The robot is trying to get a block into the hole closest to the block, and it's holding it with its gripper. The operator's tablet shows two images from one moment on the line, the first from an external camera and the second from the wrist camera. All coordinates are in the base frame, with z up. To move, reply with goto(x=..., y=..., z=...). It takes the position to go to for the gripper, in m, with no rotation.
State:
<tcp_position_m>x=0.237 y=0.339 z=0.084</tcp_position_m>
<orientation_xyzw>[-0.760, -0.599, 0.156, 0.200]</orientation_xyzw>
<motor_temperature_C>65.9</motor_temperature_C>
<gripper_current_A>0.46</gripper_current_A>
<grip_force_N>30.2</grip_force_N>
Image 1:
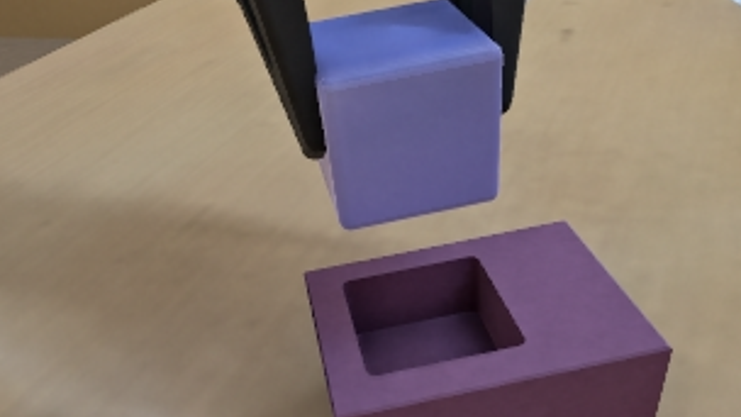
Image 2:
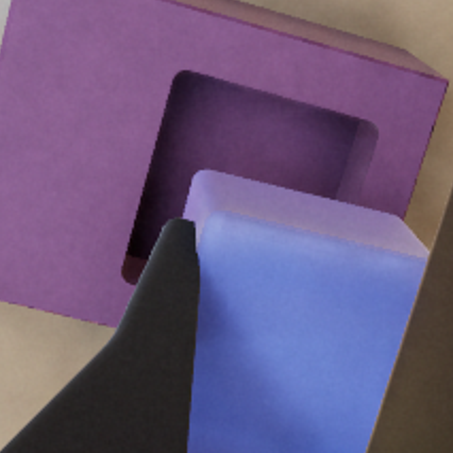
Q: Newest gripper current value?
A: 0.46 A
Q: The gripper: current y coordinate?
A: 0.339
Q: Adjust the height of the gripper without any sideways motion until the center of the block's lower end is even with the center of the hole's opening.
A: goto(x=0.237, y=0.339, z=0.057)
